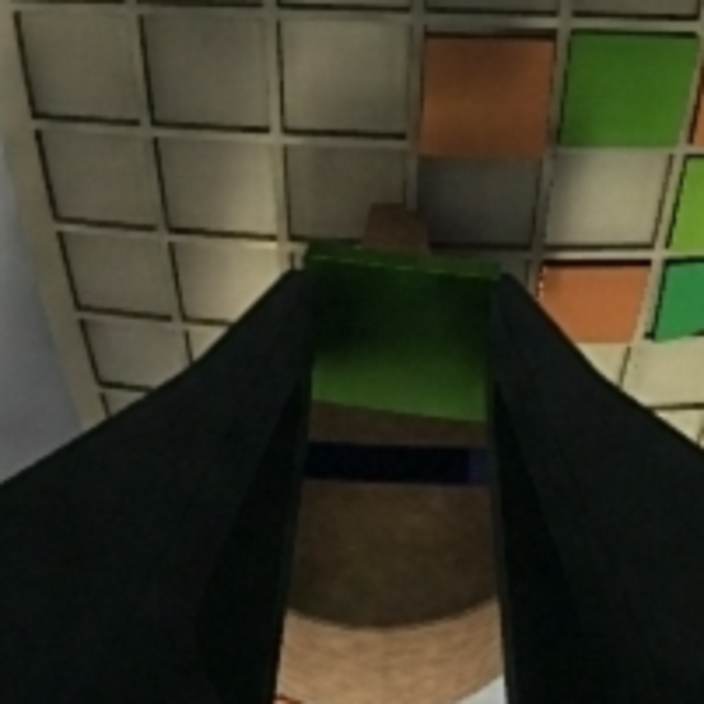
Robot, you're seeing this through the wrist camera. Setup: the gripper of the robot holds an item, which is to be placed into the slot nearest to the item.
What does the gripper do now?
Swing the item's rear end 5° towards the camera, pivoting on its leading end. Roll it 7° counterclockwise, as seen from its rear end. Shift the item 2.9 mm left. Then push it straight in.

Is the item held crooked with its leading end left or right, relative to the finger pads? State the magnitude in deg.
left, 1°
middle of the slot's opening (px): (379, 463)
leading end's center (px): (399, 404)
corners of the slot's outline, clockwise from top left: (290, 442), (471, 449), (472, 482), (284, 474)
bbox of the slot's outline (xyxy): [284, 442, 472, 482]
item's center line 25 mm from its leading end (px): (405, 267)
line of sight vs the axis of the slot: 37°
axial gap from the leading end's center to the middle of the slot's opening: 14.5 mm
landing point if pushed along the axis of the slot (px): (397, 462)
